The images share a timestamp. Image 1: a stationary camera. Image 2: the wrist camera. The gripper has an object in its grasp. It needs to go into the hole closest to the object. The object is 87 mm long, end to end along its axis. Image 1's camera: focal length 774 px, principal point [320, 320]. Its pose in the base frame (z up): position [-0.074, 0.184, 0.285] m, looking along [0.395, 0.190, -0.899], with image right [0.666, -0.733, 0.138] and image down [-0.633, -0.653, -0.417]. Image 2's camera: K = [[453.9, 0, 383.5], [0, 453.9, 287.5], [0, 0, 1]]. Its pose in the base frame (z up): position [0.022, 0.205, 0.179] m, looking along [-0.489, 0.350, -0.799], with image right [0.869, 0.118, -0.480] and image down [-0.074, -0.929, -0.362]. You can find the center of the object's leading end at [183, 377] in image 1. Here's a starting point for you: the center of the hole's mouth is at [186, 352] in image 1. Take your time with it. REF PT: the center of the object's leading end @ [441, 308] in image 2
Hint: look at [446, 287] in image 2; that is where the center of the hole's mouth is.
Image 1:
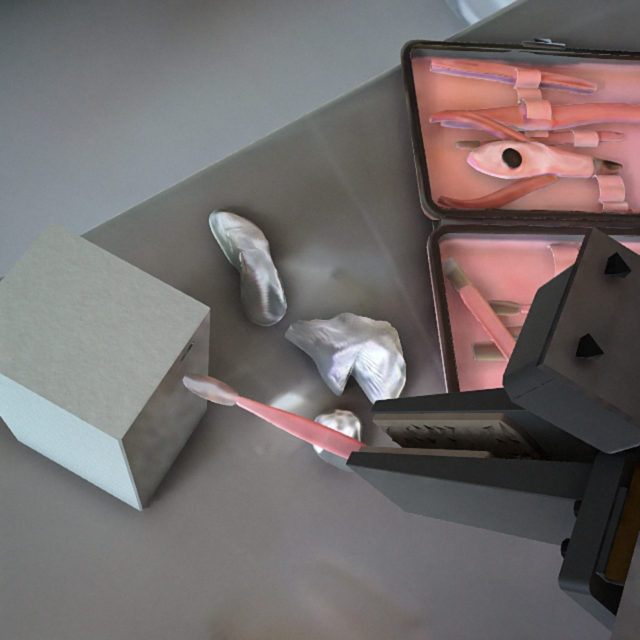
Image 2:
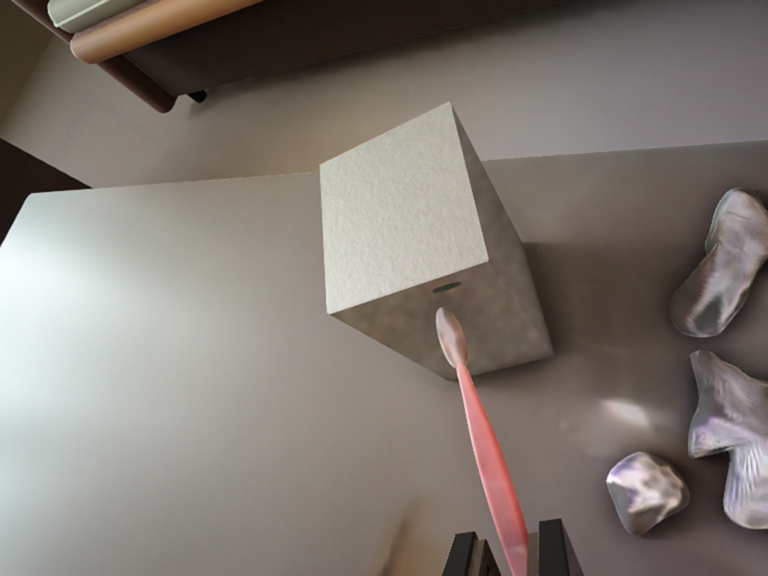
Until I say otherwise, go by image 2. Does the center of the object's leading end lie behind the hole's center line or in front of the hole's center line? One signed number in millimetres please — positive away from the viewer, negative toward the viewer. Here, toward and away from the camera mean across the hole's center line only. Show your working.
Image 2: leading end at [441, 308], hole at [446, 287]
Image 1: leading end at [183, 377], hole at [186, 352]
Let g be the gap along the axis, d the offset away from image 2's camera, and s the offset to the right in image 2
s ≈ -2.1 mm
In image 2 it looks 5.2 mm out along the axis: 0.9 g + 0.44 d = 5.2
In image 1 it looks 6.6 mm across the axis (down is positive): 0.59 d - 0.81 s = 6.6
Solving: g = 1.7 mm, d = 8.3 mm
So: 8.3
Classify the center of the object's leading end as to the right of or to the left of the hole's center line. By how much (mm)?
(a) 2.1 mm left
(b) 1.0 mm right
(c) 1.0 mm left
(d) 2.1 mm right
a
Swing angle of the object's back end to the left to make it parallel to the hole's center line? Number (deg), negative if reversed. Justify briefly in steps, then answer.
Leading end at [441, 308]
50 mm back along its center line: [509, 516]
If it were straight, that would be at [480, 522]
The difference has a component of 30.0 px to the right
At about 4.83 px/mm, that's 30.0 / 4.83 = 6.2 mm
Its back end leans asin(6.2 / 50) = 7° that way, so its leading end points to the left
So: 7
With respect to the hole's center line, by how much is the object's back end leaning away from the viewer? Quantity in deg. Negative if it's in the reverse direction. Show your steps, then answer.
If it were straight, the object would be seen about 66° from end-on
It's seen about 65° from end-on
Its back end leans 66 - 65 = 1° toward the viewer, so its leading end points away from the viewer
So: -1
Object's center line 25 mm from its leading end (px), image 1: [265, 411]
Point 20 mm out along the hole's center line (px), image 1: [249, 387]
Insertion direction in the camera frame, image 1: [-0.88, -0.47, 0.09]
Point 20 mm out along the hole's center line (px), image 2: [461, 365]
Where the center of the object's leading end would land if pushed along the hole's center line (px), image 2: [440, 302]
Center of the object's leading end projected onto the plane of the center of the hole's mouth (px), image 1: [178, 374]
